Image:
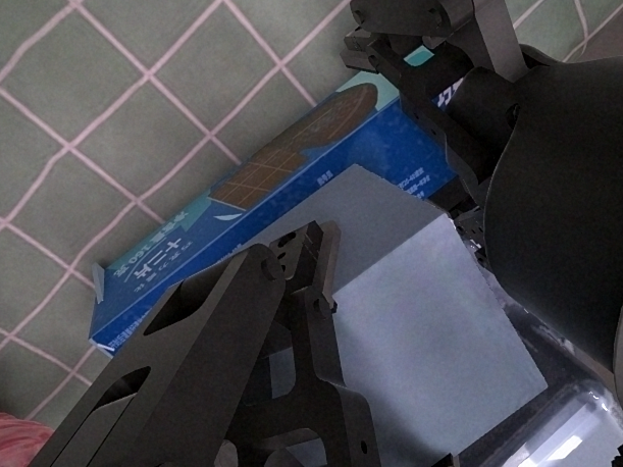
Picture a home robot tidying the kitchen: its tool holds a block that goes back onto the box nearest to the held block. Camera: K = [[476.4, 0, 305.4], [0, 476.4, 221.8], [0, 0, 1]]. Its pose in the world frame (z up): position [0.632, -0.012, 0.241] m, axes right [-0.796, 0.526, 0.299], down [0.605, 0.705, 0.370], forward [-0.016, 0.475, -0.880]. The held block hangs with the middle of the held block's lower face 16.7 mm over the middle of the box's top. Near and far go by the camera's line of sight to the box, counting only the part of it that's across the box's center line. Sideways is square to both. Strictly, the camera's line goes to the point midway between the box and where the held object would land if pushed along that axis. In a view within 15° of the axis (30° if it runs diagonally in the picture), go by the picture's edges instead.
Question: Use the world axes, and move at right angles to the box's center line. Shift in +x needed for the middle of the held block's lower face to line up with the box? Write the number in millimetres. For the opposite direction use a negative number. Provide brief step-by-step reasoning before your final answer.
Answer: Move right ≈ 10.1 mm, along [-1.00, -0.03, 0.00]
Move away from the camera ≈ -15.7 mm, along [-0.03, 1.00, 0.00]
x: 10.1 × -1.0 + -15.7 × -0.03 = -9.6 mm
=> -9.6
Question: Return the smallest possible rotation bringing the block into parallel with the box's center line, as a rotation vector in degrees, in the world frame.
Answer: [-7, -1, 0]
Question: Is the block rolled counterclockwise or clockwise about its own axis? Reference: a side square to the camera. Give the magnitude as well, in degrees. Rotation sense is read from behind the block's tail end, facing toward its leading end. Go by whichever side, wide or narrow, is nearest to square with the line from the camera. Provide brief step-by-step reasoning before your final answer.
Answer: Across its leading end, its midline runs from (261, 331) to (405, 225)
Square to the camera, that would run from (259, 330) to (406, 227)
So it's rolled about 1° counterclockwise
=> counterclockwise, 1°
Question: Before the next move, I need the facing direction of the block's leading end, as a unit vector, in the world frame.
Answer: [-0.01, 0.12, -0.99]
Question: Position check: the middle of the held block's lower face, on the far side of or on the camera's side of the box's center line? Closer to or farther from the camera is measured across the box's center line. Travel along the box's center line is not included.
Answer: far side
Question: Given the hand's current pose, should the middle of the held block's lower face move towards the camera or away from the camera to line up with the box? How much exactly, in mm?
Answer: towards, 15.7 mm
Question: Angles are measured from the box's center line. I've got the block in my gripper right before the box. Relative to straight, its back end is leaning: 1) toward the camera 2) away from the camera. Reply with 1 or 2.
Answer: 1
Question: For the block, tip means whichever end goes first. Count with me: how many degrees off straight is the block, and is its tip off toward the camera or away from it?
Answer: 7 degrees, away from the camera.
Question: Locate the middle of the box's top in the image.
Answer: (319, 222)
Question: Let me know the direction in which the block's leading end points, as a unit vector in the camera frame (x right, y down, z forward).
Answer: [-0.22, -0.29, 0.93]
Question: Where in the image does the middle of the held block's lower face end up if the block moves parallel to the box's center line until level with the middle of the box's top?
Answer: (320, 260)
